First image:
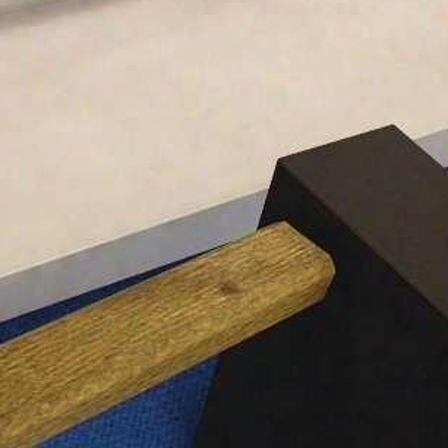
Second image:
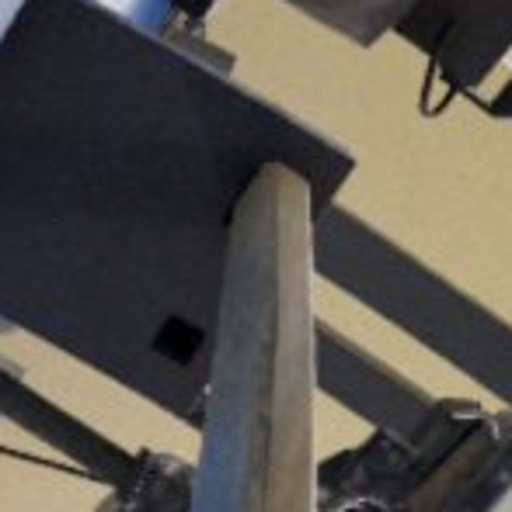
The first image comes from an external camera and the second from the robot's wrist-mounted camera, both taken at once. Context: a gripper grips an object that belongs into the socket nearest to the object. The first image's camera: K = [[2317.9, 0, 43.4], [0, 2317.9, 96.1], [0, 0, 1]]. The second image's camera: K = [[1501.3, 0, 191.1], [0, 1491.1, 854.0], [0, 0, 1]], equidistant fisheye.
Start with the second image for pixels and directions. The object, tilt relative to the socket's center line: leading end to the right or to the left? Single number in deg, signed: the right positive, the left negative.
3

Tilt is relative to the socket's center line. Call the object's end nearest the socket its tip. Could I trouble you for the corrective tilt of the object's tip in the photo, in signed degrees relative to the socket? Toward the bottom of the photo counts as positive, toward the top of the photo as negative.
+9°

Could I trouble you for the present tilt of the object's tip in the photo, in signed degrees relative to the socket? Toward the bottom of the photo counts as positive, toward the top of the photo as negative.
-9°

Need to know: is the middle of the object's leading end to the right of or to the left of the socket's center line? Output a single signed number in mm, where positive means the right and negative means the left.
1.7

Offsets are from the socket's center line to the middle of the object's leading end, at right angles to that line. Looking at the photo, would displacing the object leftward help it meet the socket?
Yes

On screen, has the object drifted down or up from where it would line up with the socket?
Up

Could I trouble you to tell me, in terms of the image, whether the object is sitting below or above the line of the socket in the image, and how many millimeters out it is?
Above, 3.0 mm
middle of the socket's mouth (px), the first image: (327, 265)
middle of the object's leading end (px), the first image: (300, 260)
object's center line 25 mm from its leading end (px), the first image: (215, 301)
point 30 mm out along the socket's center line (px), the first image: (206, 306)
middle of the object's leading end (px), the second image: (271, 200)
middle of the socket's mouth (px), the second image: (263, 211)
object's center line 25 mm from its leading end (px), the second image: (269, 236)
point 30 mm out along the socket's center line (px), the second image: (266, 232)
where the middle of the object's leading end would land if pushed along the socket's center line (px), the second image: (271, 197)
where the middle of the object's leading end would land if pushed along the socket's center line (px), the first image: (316, 254)

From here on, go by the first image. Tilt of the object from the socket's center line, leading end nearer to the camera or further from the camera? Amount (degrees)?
8° further

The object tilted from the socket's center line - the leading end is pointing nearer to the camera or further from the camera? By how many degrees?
8° further
